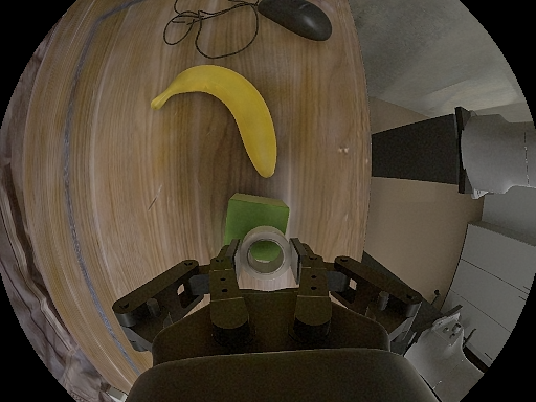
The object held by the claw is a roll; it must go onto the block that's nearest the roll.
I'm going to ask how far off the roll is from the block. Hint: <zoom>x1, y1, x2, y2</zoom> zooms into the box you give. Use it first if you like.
<zoom>180, 160, 350, 330</zoom>
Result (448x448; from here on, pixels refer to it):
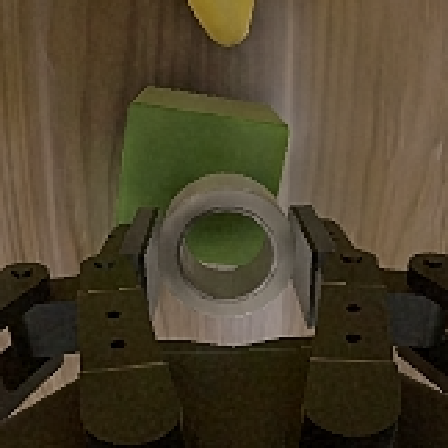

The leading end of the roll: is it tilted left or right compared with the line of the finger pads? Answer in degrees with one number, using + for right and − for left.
-0.4

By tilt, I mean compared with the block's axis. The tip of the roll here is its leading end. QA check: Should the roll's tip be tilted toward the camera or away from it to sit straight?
The tip should be tilted 5.8° toward the camera.

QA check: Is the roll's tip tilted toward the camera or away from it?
The tip is tilted 5.8° away from the camera.

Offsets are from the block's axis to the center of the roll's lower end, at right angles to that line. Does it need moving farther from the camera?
No.

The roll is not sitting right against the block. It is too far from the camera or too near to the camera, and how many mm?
Too far from the camera, by 10.5 mm.

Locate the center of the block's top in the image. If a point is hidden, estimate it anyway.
[198, 191]

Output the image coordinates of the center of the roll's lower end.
[224, 232]

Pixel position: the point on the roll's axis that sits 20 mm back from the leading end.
[226, 252]

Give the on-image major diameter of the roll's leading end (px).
122 px

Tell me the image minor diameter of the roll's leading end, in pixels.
115 px

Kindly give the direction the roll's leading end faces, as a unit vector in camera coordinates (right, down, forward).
[-0.04, -0.05, 1.00]

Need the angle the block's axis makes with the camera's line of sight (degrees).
18.2 degrees

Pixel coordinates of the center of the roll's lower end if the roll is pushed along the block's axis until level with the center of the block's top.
[223, 219]
